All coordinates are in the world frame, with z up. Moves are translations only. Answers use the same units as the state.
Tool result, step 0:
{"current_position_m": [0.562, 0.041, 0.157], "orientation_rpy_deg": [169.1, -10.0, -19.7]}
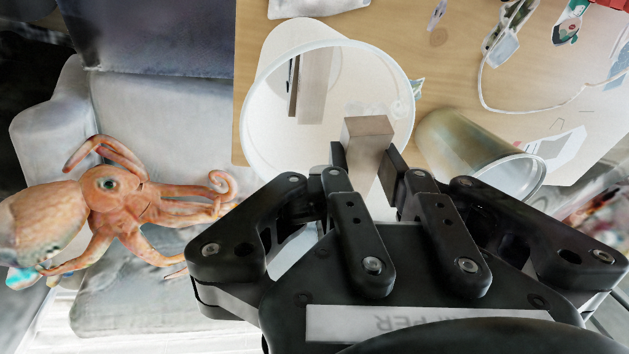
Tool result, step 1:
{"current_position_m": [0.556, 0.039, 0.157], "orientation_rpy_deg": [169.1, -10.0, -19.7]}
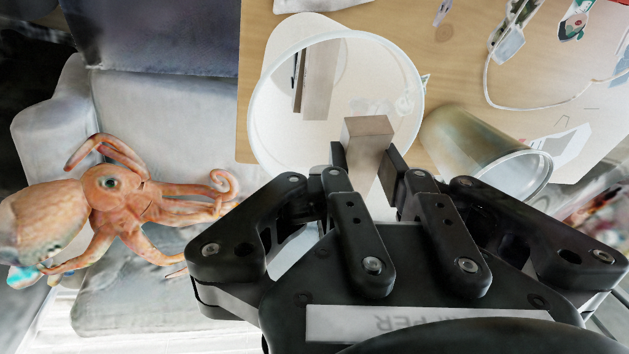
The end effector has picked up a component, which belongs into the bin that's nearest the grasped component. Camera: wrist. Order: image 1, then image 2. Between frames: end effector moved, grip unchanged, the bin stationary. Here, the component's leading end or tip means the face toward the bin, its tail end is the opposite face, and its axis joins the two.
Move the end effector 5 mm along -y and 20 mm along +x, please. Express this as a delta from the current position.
[0.020, -0.005, 0.000]

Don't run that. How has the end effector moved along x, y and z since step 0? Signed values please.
[-0.006, -0.002, 0.000]
